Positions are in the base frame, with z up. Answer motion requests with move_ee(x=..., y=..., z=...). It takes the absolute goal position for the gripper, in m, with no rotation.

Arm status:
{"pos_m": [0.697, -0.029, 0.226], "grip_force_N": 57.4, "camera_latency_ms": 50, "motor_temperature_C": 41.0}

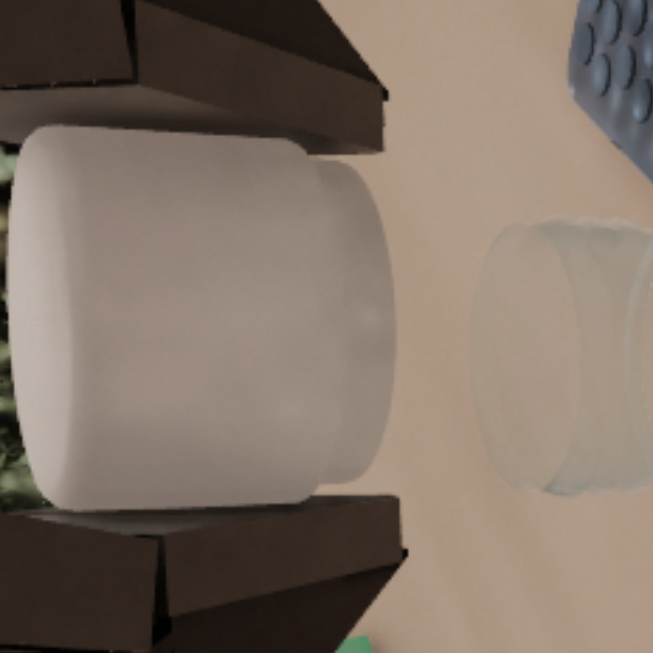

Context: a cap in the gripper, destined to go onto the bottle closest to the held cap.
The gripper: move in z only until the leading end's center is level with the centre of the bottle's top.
move_ee(x=0.697, y=-0.029, z=0.210)
